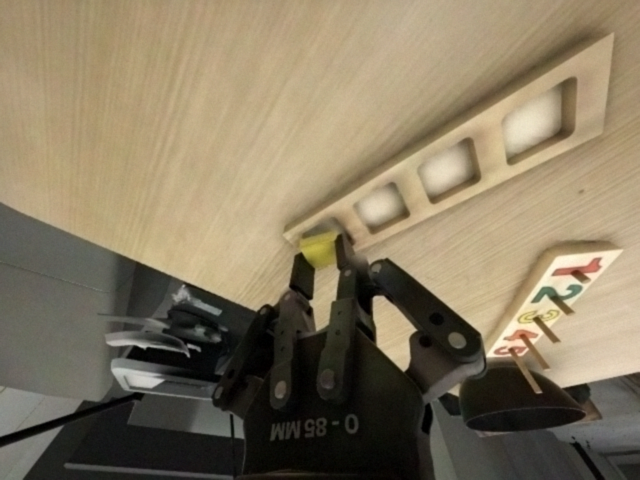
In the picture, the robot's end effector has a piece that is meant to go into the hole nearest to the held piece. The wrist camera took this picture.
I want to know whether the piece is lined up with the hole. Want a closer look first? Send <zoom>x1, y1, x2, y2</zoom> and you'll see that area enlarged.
<zoom>270, 170, 400, 300</zoom>
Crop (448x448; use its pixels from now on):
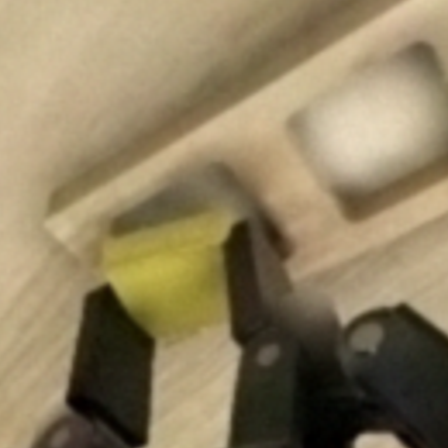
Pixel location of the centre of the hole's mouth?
(200,240)
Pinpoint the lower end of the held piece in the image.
(183,261)
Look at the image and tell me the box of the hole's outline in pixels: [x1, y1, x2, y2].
[101, 155, 296, 312]
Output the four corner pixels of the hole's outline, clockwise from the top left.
(101,225), (220,155), (296,255), (183,312)
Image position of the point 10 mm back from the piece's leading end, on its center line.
(186,292)
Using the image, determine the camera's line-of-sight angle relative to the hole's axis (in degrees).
37°
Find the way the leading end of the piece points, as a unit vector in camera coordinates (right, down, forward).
[-0.05, -0.71, 0.71]
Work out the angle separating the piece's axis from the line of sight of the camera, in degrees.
47°
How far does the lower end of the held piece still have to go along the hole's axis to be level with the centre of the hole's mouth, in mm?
6 mm
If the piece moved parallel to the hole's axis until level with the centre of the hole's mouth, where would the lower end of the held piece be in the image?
(183,247)
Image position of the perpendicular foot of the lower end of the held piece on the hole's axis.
(200,254)
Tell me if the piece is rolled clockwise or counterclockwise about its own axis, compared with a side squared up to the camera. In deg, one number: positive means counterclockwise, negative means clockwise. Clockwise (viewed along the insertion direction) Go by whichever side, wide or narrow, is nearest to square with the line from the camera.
14
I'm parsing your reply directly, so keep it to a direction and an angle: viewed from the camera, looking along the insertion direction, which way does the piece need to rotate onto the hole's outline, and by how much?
counterclockwise 17°
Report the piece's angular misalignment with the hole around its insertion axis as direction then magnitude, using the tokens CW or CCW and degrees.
CW 17
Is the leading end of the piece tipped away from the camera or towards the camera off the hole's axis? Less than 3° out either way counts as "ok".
Towards
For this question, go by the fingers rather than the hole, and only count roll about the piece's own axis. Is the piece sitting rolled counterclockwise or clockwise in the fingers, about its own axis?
Clockwise
